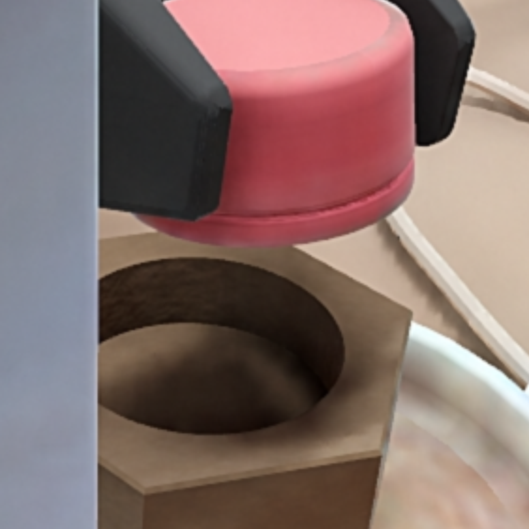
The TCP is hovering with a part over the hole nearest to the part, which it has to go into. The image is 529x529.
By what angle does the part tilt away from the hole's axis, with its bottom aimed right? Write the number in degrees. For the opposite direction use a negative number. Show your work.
Bottom at [265, 183]
10 mm back along its center line: [263, 97]
If it were straight, that would be at [273, 102]
The difference has a component of 10.6 px left
At about 9.42 px/mm, that's 10.6 / 9.42 = 1.1 mm
Its back end leans asin(1.1 / 10) = 6° that way, so its bottom points right
Answer: +6
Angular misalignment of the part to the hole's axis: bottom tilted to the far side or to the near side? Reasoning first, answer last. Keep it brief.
Bottom at [265, 183]
10 mm back along its center line: [263, 97]
If it were straight, that would be at [273, 102]
The difference has a component of 6.2 px to the far side
At about 4.7 px/mm, that's 6.2 / 4.7 = 1.3 mm
Its back end leans asin(1.3 / 10) = 7° that way, so its bottom points to the near side
Answer: near side
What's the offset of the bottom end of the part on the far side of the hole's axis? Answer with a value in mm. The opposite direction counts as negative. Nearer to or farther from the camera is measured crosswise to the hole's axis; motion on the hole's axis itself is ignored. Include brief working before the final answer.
Bottom at [265, 183], hole at [200, 340]
Gap along the axis ≈ 25.2 mm
Pushed straight in, it lands at [246, 361]
Its miss has a component of 17.3 px to the near side
Scale that way ≈ 5.08 px/mm
Offset = 17.3 / 5.08 = 3.4 mm
Answer: -3.4
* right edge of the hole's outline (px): [345, 352]
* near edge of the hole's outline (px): [190, 434]
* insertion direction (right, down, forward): [-0.01, 0.75, 0.66]
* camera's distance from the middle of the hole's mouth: 20.0 cm
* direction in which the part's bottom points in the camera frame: [0.08, 0.83, 0.55]
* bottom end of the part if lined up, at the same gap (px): [214, 162]
